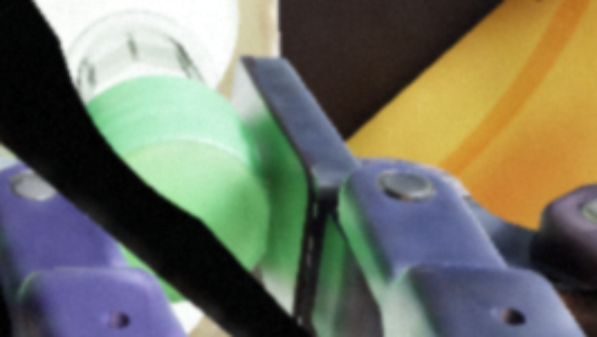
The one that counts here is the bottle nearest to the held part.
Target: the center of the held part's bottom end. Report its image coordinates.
[153, 155]

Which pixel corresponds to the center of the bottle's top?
[147, 122]

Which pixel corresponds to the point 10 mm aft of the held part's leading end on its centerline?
[165, 193]

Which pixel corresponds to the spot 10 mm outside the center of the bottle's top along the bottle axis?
[153, 144]

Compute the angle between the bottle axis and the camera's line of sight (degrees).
18

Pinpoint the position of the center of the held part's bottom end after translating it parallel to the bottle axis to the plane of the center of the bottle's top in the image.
[144, 121]

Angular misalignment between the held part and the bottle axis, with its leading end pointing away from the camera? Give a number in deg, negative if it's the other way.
-10

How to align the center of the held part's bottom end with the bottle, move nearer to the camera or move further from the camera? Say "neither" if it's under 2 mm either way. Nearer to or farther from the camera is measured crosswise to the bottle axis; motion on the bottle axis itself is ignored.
neither

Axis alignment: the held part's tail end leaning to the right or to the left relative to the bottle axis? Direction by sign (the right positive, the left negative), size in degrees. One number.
0

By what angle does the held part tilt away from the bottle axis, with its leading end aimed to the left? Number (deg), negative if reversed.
0
